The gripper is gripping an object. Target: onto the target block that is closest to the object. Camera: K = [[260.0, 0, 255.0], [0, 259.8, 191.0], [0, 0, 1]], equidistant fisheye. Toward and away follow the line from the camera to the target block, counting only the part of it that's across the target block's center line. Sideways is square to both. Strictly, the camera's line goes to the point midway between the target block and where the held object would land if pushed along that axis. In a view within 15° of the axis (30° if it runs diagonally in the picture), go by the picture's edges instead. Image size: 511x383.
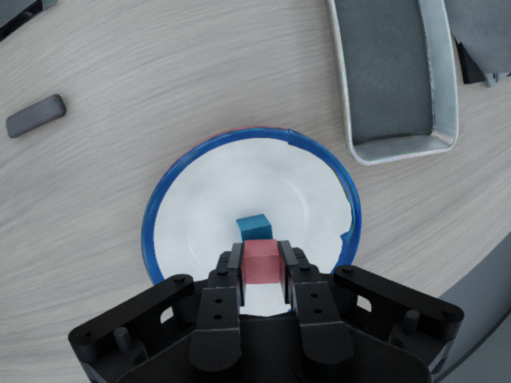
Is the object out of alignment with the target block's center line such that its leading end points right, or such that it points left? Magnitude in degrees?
right, 11 degrees
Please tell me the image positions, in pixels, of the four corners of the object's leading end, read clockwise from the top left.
[244, 239], [277, 238], [277, 265], [246, 266]
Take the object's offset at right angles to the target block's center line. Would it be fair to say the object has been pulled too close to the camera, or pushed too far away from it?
pushed
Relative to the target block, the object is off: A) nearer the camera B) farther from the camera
B
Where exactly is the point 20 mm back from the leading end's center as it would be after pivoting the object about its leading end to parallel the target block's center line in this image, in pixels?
[269, 269]
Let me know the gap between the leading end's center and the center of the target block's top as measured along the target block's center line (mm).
4.1 mm
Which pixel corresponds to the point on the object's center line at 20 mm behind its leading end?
[262, 270]
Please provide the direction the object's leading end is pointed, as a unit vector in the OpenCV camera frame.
[-0.01, -0.29, 0.96]
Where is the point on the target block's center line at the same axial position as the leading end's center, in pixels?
[259, 244]
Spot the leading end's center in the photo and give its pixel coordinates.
[261, 252]
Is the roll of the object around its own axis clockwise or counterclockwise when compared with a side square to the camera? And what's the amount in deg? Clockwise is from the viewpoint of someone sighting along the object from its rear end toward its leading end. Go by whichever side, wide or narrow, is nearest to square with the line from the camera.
clockwise, 1 degree
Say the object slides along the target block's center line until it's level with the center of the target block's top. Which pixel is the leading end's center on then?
[259, 249]
